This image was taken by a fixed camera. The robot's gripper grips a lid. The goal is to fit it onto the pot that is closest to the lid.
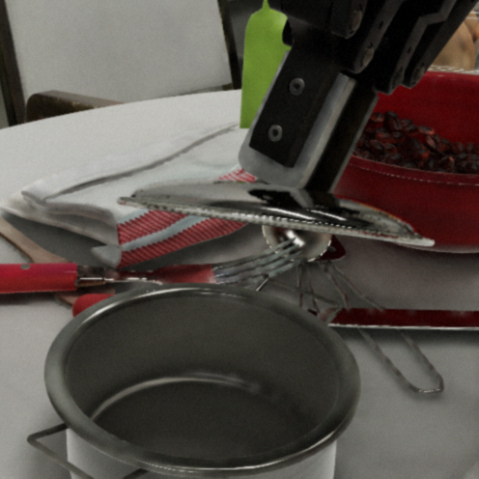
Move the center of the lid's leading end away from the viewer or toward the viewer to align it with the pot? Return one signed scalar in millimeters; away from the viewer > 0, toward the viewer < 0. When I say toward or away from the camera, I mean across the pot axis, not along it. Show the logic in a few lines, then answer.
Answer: Leading end at (269, 225), pot at (200, 360)
Gap along the axis ≈ 45.8 mm
Pushed straight on, it lands at (264, 354)
Its miss has a component of 10.5 px away from the viewer
Scale that way ≈ 1.82 px/mm
Offset = 10.5 / 1.82 = 5.8 mm
Answer: -5.8
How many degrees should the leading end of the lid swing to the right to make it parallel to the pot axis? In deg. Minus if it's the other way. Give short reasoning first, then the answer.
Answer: Leading end at (269, 225)
10 mm back along its center line: (273, 193)
If it were straight, that would be at (270, 196)
The difference has a component of 3.0 px to the right
At about 3.33 px/mm, that's 3.0 / 3.33 = 0.9 mm
Its top leans asin(0.9 / 10) = 5° that way, so its leading end points to the left
Answer: 5
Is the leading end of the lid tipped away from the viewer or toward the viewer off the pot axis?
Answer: toward
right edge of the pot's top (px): (361, 371)
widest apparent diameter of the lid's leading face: 320 px
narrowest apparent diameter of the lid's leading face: 5 px
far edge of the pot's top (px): (206, 281)
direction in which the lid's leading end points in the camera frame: [-0.14, 0.98, -0.11]
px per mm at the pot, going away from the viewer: 1.8
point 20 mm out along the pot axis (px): (200, 305)
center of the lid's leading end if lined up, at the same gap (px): (201, 231)
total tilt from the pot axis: 27°
